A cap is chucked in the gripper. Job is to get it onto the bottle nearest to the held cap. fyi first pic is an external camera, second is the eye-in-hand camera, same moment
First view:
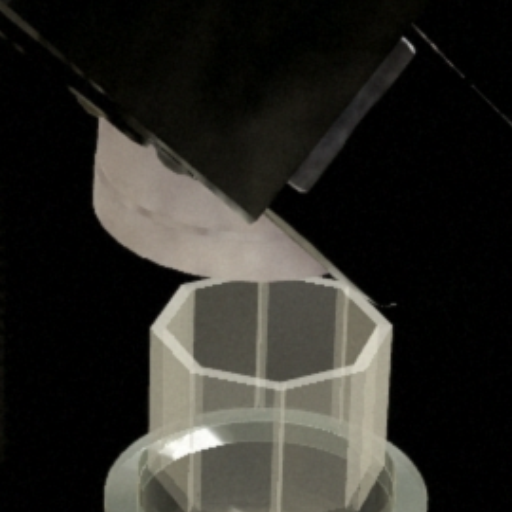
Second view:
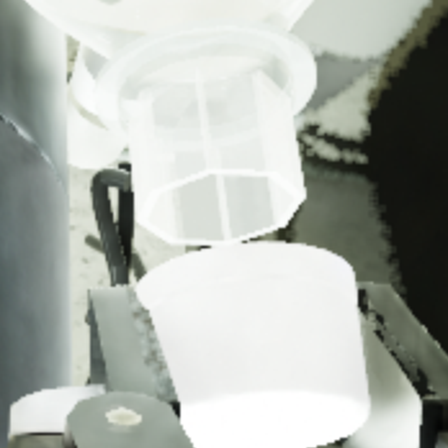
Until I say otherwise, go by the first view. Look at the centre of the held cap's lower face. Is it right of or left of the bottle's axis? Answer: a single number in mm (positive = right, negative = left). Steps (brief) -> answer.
Leading end at [244, 208], bottle at [272, 326]
Gap along the axis ≈ 13.6 mm
Pushed straight on, it lands at [240, 329]
Its miss has a component of 31.3 px left
Scale that way ≈ 10.11 px/mm
Offset = 31.3 / 10.11 = 3.1 mm
=> -3.1
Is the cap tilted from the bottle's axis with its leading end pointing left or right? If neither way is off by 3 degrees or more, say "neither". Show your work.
Leading end at [244, 208]
10 mm back along its center line: [250, 115]
If it were straight, that would be at [247, 115]
The difference has a component of 3.7 px right
At about 10.53 px/mm, that's 3.7 / 10.53 = 0.4 mm
Its back end leans asin(0.4 / 10) = 2° that way, so its leading end points left
=> neither
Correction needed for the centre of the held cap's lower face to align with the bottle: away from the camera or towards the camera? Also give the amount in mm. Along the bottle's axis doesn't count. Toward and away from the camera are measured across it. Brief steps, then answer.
The first view: leading end at [244, 208], bottle at [272, 326]
The second view: leading end at [242, 287], bottle at [219, 209]
Let g be the gap along the axis, d the offset away from the first view's camera, and s the offset to the right in the first view
s ≈ -3.1 mm
In the first view it looks 11.3 mm out along the axis: 0.86 g + 0.51 d = 11.3
In the second view it looks 1.7 mm across the axis (right is positive): 0.68 d - 0.73 s = 1.7
Solving: g = 13.6 mm, d = -0.8 mm
=> away, 0.8 mm
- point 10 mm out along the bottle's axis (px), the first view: [275, 237]
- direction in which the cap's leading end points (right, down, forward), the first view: [-0.09, 0.86, 0.51]
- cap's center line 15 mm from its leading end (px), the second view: [254, 393]
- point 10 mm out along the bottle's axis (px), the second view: [228, 272]
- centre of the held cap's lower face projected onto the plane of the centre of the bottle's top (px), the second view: [230, 199]
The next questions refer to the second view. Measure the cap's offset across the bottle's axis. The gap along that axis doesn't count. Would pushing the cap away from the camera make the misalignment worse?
No
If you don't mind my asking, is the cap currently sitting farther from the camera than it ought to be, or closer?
closer
